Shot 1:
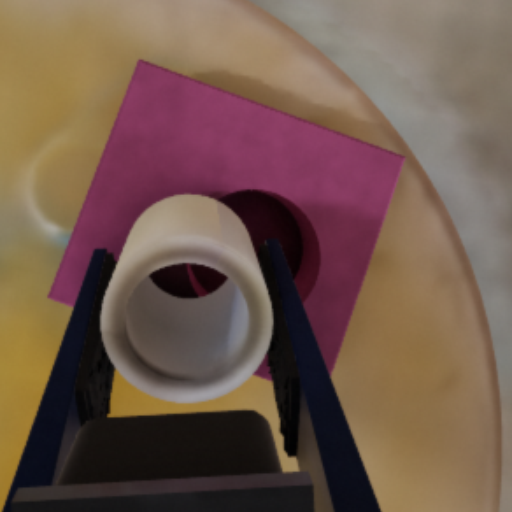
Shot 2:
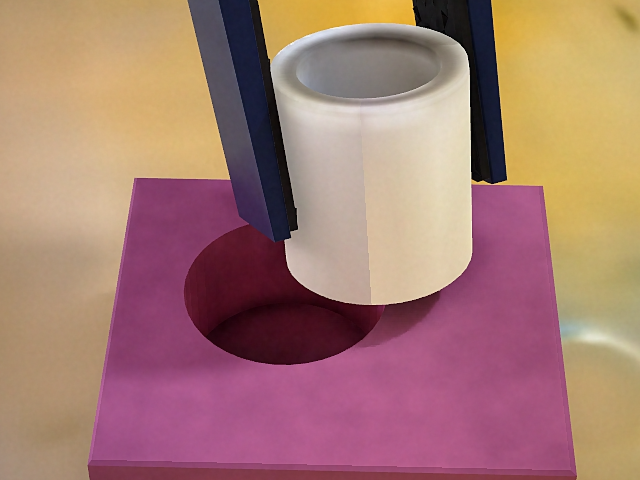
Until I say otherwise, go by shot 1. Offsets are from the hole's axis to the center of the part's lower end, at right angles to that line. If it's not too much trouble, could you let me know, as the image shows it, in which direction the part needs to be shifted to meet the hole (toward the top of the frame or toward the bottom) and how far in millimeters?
Toward the bottom of the frame, 1.1 mm
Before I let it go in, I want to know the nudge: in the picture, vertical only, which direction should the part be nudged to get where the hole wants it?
Down
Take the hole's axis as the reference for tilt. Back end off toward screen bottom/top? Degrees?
Toward screen bottom, 13°
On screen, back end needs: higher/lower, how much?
Higher, 13°
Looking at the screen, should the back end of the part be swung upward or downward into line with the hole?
upward
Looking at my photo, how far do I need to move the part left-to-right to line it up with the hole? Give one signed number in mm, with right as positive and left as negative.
+22.0 mm
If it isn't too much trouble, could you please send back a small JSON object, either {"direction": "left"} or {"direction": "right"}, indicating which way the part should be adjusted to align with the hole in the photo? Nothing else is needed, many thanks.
{"direction": "right"}
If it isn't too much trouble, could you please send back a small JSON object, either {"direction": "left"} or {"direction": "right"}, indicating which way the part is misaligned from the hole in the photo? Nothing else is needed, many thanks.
{"direction": "left"}
